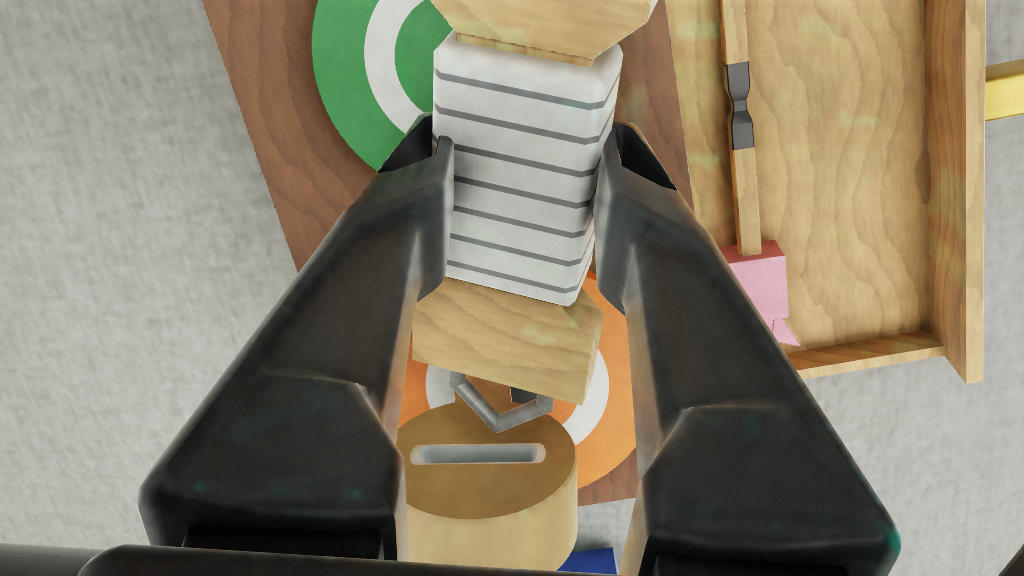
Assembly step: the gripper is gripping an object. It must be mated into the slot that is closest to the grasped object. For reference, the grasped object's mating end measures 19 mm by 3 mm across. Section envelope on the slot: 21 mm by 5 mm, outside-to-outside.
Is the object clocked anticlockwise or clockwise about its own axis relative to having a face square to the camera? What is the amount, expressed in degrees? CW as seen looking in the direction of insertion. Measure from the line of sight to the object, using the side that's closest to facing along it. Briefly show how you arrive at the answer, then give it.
Across its leading end, its midline runs from [486, 426] to [508, 432]
Square to the camera, that would run from [485, 428] to [509, 430]
So it's rolled about 14° clockwise
=> clockwise, 14°
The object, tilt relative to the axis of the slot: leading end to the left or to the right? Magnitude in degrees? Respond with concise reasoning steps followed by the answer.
Leading end at [497, 429]
50 mm back along its center line: [517, 198]
If it were straight, that would be at [483, 166]
The difference has a component of 29.9 px to the right
At about 6.61 px/mm, that's 29.9 / 6.61 = 4.5 mm
Its back end leans asin(4.5 / 50) = 5° that way, so its leading end points to the left
=> left, 5°
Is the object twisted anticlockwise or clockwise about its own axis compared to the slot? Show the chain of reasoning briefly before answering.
Across its leading end, its midline runs from [486, 426] to [508, 432]
Matched to the slot, that would run from [485, 428] to [509, 430]
So it's rolled about 16° clockwise
=> clockwise
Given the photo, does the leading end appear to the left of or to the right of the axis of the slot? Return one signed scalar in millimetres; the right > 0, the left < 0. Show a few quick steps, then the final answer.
Leading end at [497, 429], slot at [477, 453]
Gap along the axis ≈ 2.3 mm
Pushed straight in, it lands at [497, 439]
Its miss has a component of 20.8 px to the right
Scale that way ≈ 5.57 px/mm
Offset = 20.8 / 5.57 = 3.7 mm
=> 3.7
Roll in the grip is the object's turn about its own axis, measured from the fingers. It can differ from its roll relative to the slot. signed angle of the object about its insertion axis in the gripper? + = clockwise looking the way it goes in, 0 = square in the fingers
+16°
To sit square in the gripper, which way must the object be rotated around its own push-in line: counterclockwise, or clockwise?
It must be rotated counterclockwise, by 16 degrees.
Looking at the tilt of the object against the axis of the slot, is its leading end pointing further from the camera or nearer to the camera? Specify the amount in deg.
further, 13°
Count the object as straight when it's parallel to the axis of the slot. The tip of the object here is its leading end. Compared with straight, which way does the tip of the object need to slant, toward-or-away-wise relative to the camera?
Toward the camera
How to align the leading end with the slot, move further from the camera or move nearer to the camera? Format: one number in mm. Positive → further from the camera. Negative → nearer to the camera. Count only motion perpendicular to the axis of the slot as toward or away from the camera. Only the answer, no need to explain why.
-3.8
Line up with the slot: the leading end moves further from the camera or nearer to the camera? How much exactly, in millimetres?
nearer, 3.8 mm
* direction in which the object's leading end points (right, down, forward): [-0.07, 0.77, 0.63]
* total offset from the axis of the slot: 5.3 mm
